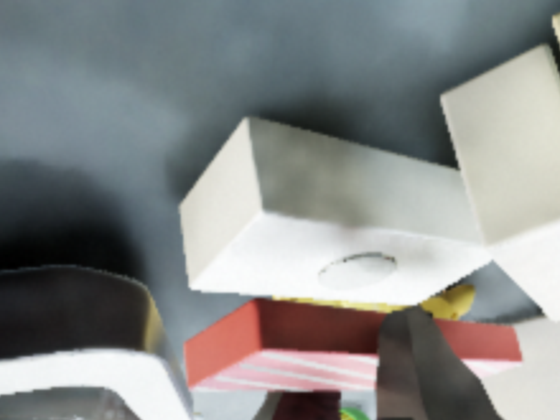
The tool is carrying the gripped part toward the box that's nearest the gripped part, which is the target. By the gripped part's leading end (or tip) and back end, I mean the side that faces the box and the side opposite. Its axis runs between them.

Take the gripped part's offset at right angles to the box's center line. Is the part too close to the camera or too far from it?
Too close

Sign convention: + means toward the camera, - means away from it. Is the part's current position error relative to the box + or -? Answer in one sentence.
The error is +.
